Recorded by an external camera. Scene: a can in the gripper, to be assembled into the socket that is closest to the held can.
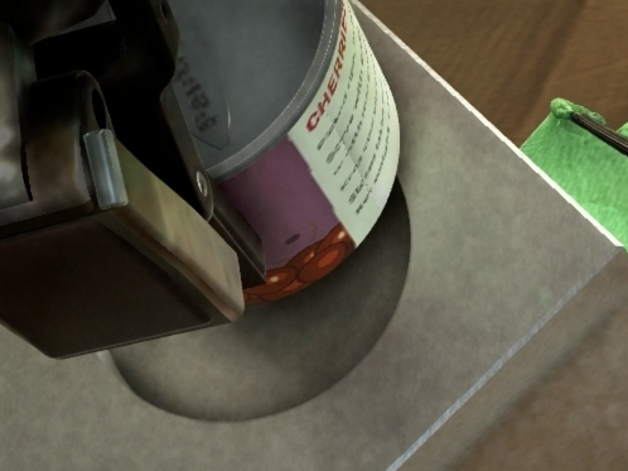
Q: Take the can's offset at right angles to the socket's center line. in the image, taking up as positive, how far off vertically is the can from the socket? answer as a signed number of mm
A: +18 mm

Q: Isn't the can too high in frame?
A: Yes

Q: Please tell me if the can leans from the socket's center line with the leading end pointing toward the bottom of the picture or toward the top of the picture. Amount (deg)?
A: 1.4 degrees down

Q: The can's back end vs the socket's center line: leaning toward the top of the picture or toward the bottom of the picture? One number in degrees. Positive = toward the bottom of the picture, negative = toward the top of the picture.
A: -1.4

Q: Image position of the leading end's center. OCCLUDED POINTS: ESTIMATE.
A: (242, 156)

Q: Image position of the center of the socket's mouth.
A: (240, 254)

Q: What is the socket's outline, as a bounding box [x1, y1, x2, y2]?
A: [75, 93, 410, 421]

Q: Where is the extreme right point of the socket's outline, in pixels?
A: (411, 236)

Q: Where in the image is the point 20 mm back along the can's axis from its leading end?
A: (206, 111)

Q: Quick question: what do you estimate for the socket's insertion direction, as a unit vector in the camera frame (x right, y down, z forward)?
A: [0.27, 0.33, 0.91]

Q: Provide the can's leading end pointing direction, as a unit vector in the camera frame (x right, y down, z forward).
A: [0.26, 0.35, 0.90]

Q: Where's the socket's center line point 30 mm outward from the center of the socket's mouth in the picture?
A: (183, 194)

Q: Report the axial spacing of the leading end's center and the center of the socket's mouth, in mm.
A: 3

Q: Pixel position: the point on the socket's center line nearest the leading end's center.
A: (234, 248)

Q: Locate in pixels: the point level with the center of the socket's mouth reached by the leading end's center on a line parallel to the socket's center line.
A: (247, 161)

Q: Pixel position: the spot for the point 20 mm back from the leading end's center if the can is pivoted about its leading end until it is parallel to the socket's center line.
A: (206, 113)

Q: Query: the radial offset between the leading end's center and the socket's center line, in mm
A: 18

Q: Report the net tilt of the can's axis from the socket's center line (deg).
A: 1.5
